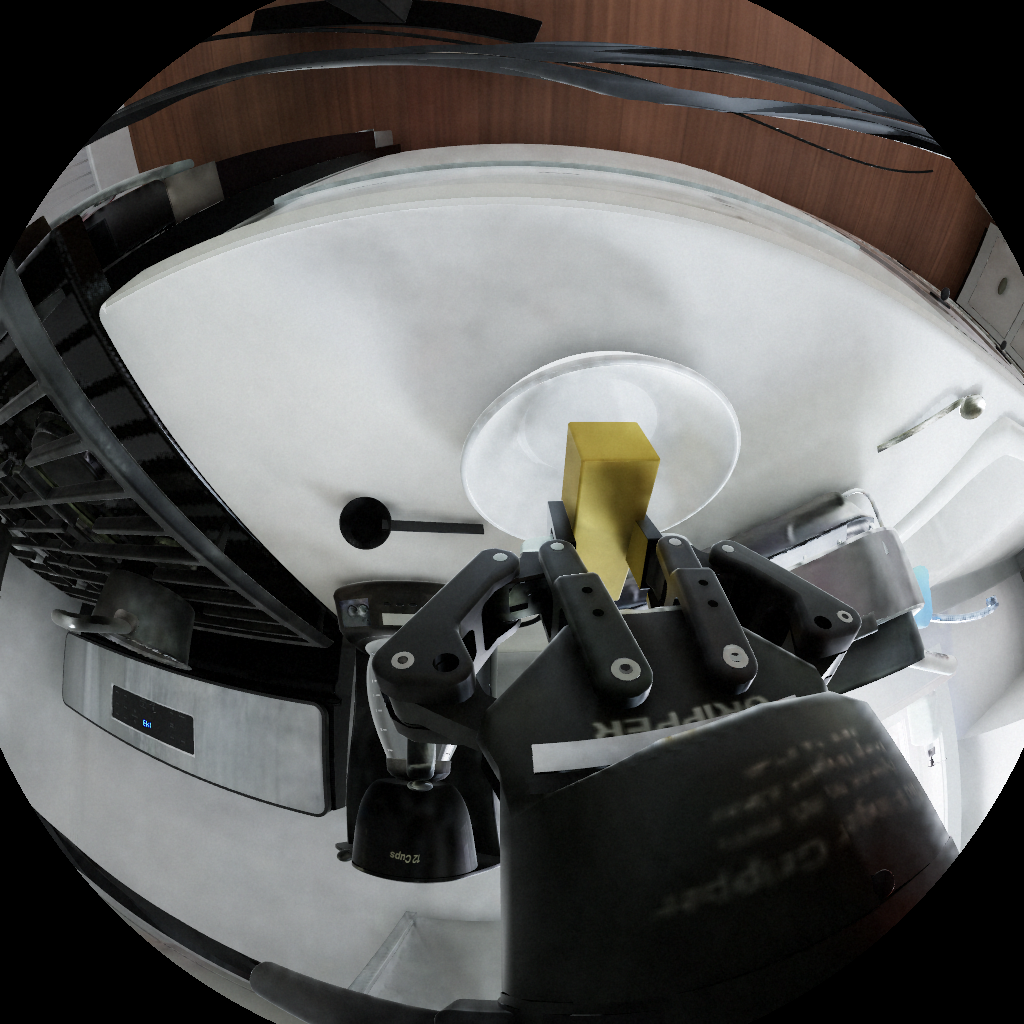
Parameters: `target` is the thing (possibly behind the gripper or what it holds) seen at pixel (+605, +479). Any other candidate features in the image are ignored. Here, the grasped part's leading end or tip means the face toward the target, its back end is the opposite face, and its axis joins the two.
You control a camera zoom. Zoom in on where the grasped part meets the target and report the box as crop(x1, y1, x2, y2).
crop(290, 210, 810, 730)
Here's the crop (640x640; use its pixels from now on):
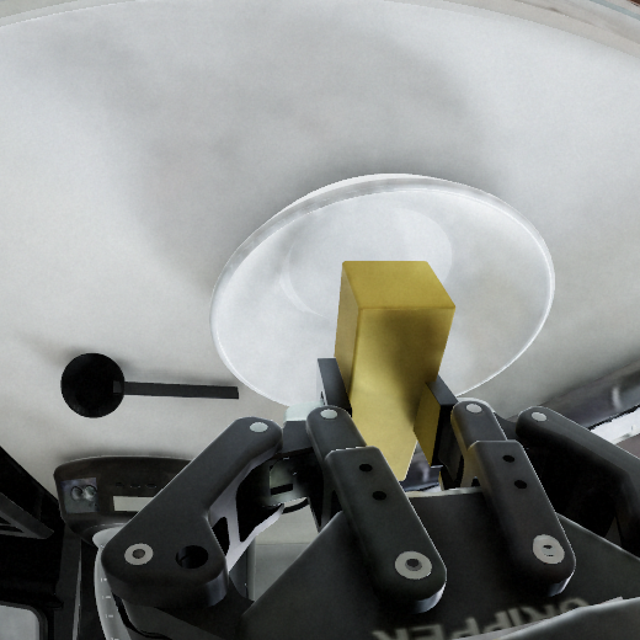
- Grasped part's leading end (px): (371, 359)
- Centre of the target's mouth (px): (387, 331)
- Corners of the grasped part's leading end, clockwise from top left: (341, 258), (428, 259), (390, 431), (325, 434)
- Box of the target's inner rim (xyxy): [219, 192, 542, 413]
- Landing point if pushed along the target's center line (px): (367, 334)
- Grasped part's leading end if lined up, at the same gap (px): (392, 355)

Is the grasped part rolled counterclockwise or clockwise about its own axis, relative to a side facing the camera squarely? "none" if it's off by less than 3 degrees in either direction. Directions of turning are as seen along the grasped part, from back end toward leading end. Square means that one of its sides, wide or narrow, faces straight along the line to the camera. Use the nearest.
Clockwise

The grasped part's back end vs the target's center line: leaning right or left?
Right

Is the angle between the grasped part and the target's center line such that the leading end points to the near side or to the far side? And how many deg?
13 degrees to the far side
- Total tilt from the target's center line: 14 degrees
